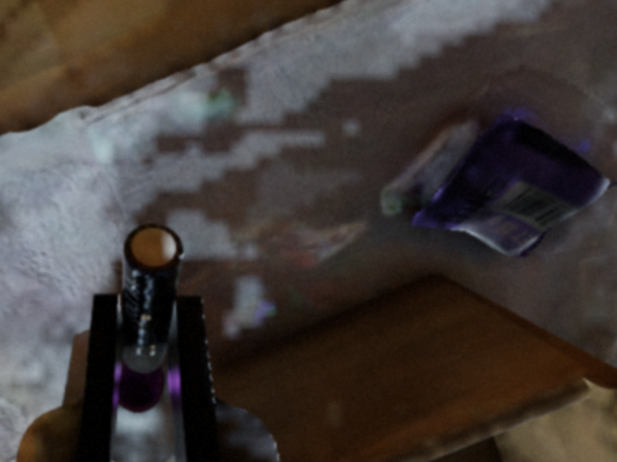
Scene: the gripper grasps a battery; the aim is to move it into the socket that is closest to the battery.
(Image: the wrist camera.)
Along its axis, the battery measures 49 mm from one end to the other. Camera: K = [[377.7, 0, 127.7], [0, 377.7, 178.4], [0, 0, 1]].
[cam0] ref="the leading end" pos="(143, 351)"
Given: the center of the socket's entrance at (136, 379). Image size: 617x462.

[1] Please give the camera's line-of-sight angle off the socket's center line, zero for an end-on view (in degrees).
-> 22
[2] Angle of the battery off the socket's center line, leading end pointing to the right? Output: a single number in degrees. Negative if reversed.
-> 1
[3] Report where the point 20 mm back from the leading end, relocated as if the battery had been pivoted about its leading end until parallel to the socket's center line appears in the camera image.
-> (150, 316)
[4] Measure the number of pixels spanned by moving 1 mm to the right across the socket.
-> 3.1
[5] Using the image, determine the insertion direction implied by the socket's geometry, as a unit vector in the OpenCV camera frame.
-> [-0.07, 0.76, 0.65]
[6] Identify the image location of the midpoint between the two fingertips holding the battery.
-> (146, 310)
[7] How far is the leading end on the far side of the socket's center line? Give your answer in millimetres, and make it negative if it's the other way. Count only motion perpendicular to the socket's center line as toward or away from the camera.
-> 2
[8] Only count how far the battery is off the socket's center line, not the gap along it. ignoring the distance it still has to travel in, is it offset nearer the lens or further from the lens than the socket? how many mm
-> further from the lens, 2 mm
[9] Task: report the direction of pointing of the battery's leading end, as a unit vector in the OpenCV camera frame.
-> [-0.05, 0.75, 0.66]
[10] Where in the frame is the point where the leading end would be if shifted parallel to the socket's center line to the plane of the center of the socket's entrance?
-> (138, 374)
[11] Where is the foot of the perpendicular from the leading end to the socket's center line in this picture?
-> (141, 356)
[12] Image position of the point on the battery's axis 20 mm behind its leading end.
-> (149, 317)
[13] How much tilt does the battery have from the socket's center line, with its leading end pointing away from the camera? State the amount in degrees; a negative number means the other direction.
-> 1
